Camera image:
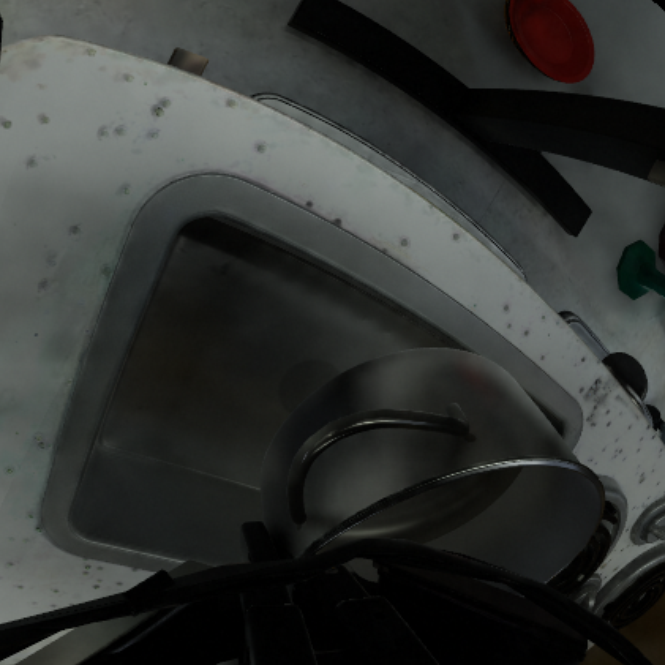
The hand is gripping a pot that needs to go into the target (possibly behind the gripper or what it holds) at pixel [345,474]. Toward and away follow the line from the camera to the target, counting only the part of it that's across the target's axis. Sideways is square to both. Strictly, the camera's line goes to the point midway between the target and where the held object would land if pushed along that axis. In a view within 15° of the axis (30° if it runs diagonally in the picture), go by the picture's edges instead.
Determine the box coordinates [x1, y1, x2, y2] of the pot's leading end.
[273, 350, 503, 522]
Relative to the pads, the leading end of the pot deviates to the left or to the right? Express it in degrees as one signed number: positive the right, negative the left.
-2
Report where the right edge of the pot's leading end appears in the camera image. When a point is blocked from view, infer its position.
(503, 401)
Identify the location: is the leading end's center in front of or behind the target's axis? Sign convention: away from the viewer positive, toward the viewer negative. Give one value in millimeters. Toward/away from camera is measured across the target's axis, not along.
-14.4
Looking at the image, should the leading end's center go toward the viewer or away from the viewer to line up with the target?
Away
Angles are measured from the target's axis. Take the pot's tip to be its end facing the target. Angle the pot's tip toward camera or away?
away
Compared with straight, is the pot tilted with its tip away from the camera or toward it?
It's tilted with its tip toward the camera.
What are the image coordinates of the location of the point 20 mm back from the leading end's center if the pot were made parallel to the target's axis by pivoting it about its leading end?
(413, 481)
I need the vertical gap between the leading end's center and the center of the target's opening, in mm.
16.8 mm
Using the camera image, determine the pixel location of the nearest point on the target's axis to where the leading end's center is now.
(357, 498)
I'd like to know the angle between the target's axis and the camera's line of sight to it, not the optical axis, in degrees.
44°
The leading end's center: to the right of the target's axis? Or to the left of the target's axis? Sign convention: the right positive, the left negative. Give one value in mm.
24.4
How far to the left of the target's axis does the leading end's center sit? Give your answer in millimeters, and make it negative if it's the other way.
-24.4
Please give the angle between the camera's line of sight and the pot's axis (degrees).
53°
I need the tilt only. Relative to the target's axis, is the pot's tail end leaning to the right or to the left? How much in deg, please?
Left, 6°
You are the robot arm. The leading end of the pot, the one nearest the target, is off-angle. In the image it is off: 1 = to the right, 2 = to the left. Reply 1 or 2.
1
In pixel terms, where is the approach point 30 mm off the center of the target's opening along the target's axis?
(366, 519)
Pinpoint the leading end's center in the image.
(394, 451)
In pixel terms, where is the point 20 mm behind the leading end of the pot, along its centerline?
(410, 488)
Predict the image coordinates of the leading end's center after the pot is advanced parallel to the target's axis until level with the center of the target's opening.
(379, 428)
